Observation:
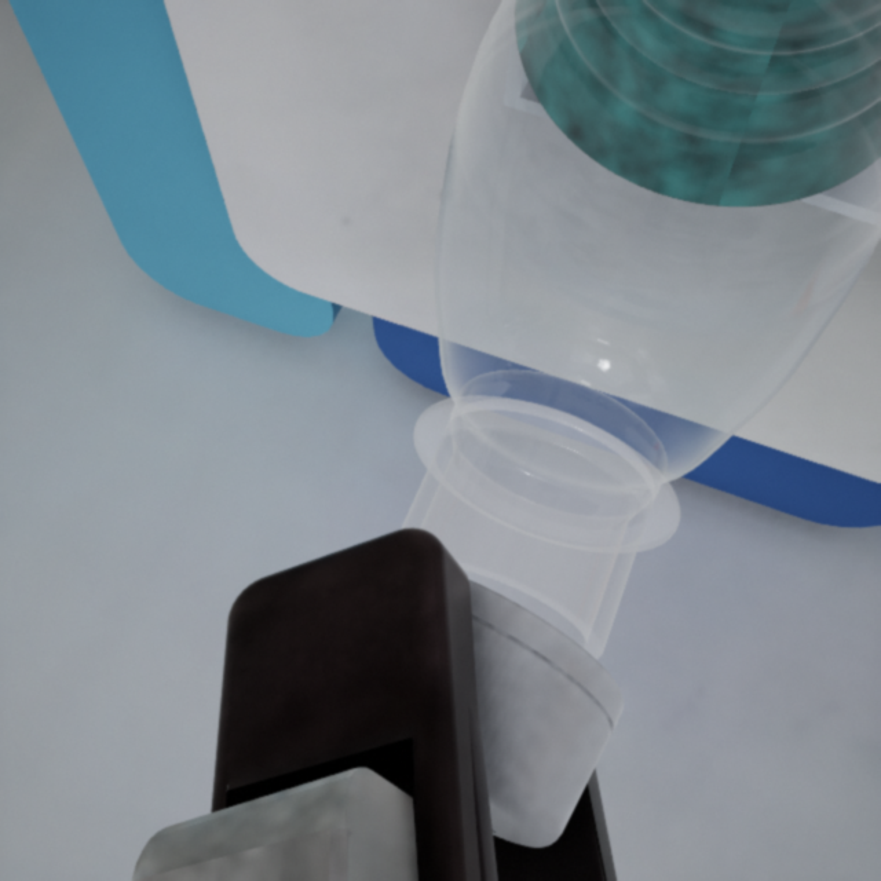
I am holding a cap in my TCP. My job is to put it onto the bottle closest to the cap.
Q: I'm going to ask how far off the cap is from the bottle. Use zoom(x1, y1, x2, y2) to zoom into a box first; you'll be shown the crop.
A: zoom(230, 410, 700, 880)
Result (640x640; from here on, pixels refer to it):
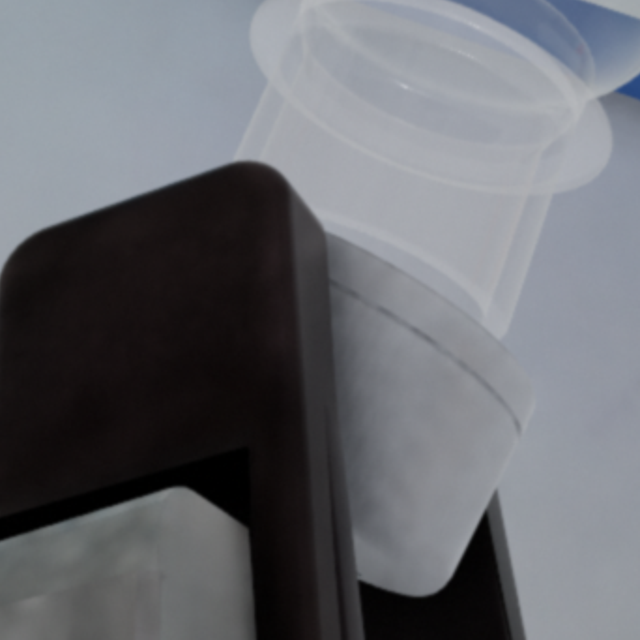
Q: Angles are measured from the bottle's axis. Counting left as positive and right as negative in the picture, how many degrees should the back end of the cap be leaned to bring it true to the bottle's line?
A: -6°
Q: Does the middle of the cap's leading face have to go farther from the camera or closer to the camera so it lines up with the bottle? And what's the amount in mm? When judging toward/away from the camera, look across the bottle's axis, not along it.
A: 0 mm
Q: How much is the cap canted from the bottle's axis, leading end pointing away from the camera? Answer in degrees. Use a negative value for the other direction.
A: 0
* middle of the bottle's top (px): (353, 278)
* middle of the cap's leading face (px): (345, 309)
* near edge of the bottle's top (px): (372, 228)
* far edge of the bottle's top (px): (337, 318)
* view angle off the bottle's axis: 73°
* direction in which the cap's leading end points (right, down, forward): [0.46, -0.79, 0.40]
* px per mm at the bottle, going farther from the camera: 3.7
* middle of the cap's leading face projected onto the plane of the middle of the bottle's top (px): (356, 280)
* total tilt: 6°
